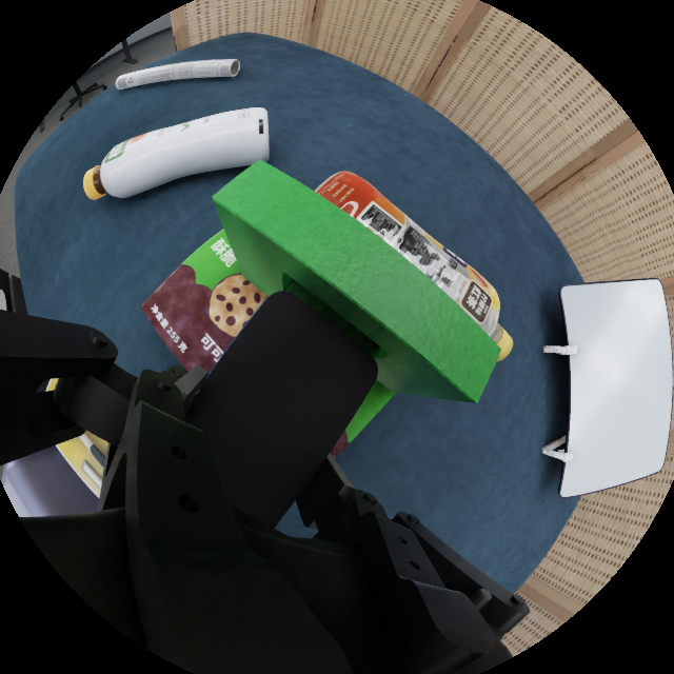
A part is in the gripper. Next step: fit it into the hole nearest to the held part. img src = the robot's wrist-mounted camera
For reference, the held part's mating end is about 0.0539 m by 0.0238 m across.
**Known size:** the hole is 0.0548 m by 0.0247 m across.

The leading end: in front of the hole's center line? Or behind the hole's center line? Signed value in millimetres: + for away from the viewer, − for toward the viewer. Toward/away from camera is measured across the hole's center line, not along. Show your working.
Leading end at [328, 326], hole at [332, 319]
Gap along the axis ≈ 4.3 mm
Pushed straight in, it lands at [334, 318]
Its miss has a component of 2.2 px toward the viewer
Scale that way ≈ 0.65 px/mm
Offset = 2.2 / 0.65 = 3.4 mm
Final answer: -3.4
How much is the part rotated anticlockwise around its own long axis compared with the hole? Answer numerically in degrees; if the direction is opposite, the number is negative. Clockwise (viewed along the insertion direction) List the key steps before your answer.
Across its leading end, its midline runs from [285, 292] to [366, 357]
Matched to the hole, that would run from [284, 295] to [370, 357]
So it's rolled about 13° clockwise
Final answer: -13
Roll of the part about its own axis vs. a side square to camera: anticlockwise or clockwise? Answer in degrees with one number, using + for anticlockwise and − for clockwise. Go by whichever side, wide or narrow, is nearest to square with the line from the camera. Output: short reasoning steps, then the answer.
Across its leading end, its midline runs from [285, 292] to [366, 357]
Square to the camera, that would run from [284, 296] to [371, 356]
So it's rolled about 15° clockwise
Final answer: -15
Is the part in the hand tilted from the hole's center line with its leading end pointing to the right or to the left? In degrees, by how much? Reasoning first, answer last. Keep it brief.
Leading end at [328, 326]
50 mm back along its center line: [258, 428]
If it were straight, that would be at [253, 424]
The difference has a component of 5.4 px to the right
At about 2.54 px/mm, that's 5.4 / 2.54 = 2.1 mm
Its rear end leans asin(2.1 / 50) = 2° that way, so its leading end points to the left
Final answer: Left, 2°
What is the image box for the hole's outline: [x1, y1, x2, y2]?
[281, 270, 392, 359]
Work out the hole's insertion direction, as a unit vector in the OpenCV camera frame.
[0.58, -0.78, 0.23]
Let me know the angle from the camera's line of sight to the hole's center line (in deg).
74°
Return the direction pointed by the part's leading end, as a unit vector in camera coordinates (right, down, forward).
[0.55, -0.80, 0.24]
